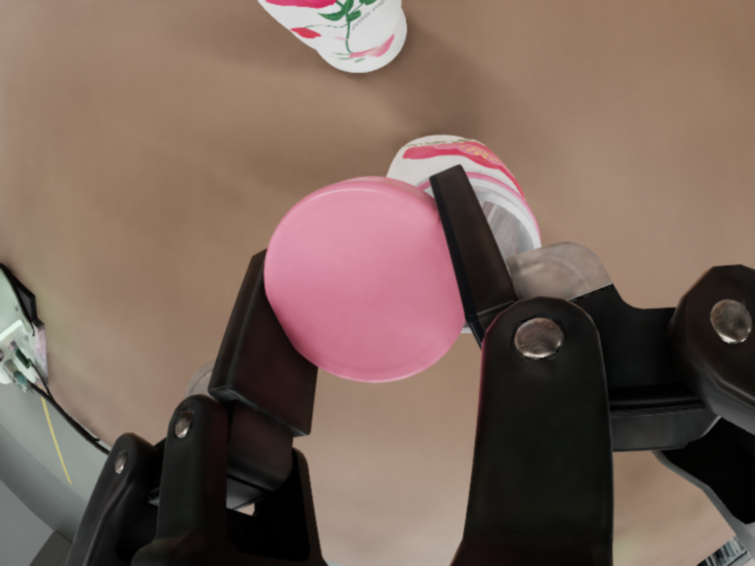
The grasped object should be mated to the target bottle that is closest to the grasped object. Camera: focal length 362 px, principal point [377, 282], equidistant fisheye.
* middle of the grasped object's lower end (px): [373, 273]
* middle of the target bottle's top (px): [470, 267]
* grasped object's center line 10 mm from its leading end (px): [361, 289]
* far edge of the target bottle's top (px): [467, 335]
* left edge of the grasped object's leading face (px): [286, 272]
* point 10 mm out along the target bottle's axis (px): [477, 284]
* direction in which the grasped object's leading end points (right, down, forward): [0.20, -0.32, 0.93]

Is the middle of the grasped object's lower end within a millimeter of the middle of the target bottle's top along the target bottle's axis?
no
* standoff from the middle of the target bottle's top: 6.5 mm
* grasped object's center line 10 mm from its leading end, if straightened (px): [366, 292]
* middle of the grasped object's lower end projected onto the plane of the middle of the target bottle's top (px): [377, 263]

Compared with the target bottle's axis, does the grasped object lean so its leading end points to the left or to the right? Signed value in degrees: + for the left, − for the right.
-5

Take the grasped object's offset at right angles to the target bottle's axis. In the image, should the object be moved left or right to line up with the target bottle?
Right

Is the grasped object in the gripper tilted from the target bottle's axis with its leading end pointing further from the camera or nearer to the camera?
further

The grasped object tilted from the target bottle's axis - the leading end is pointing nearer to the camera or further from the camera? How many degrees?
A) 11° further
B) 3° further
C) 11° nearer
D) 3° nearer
B
